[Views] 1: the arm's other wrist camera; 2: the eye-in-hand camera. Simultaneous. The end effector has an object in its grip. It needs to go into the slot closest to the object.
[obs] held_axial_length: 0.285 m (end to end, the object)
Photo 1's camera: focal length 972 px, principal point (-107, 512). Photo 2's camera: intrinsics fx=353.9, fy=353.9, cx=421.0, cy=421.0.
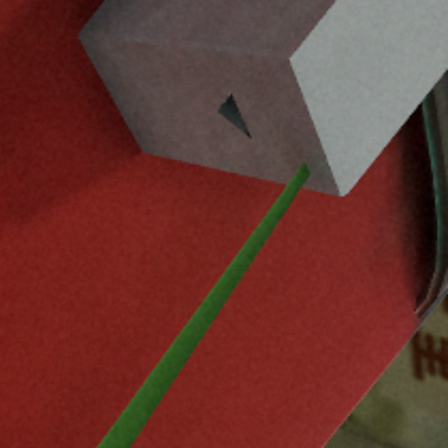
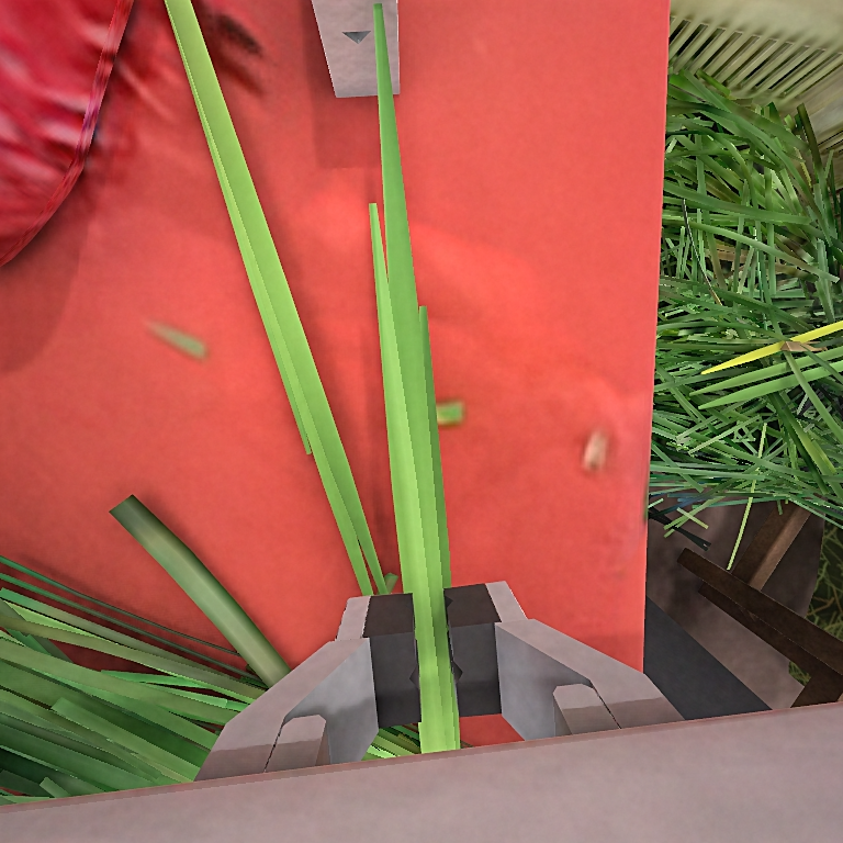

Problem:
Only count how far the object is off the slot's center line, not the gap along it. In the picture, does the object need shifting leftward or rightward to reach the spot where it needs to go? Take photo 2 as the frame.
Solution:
It needs shifting leftward.
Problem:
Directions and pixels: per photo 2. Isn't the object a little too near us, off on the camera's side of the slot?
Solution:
Yes
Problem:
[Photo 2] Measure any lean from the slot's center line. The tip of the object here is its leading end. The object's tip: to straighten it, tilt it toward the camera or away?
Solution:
Toward, by 5°.
